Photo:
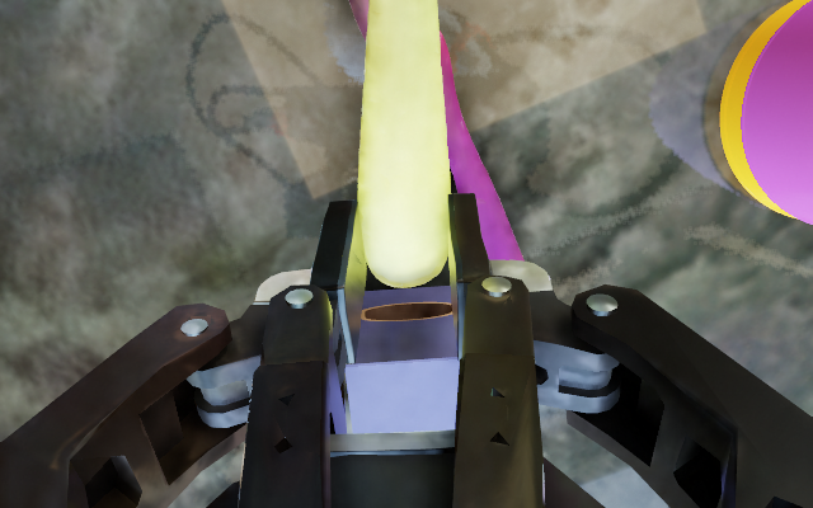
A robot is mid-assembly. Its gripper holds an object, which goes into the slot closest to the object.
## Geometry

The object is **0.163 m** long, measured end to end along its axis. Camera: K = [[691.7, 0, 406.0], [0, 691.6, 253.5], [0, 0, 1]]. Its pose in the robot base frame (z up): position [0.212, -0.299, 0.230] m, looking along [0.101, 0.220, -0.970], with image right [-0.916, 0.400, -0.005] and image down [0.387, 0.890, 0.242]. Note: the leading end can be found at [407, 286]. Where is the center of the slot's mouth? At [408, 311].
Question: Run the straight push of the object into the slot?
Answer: No. Swing the object's tail end 10° towards the camera, pivoting on its leading end. Shift the object 1 mm away from the camera. Then slide it straight in.
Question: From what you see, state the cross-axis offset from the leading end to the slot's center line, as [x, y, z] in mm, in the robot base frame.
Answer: [-0.2, -0.2, -0.6]
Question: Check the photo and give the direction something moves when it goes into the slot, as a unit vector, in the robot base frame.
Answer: [0.34, 0.81, -0.49]
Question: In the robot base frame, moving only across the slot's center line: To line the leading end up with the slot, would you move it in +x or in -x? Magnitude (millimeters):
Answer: 0 mm
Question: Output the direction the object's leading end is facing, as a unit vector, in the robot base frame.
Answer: [0.35, 0.88, -0.32]
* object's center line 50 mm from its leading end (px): [400, 102]
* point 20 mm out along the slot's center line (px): [407, 258]
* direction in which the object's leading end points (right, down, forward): [0.03, 0.84, 0.54]
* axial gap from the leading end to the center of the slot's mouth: 10 mm
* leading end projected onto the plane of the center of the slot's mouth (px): [408, 313]
